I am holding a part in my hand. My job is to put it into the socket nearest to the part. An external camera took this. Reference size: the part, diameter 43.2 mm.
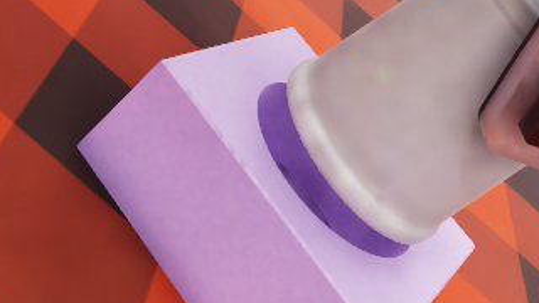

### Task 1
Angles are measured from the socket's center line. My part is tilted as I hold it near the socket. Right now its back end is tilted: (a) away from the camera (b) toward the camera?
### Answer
a
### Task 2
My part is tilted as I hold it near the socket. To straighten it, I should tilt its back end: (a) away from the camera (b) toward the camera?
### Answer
b
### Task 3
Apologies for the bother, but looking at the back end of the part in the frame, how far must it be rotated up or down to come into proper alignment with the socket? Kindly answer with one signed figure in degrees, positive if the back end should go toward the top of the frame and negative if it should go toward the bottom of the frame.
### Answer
+4°
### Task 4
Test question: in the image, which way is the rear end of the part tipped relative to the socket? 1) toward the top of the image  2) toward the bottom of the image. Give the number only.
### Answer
2
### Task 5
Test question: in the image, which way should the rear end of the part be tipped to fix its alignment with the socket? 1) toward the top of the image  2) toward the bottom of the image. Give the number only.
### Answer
1
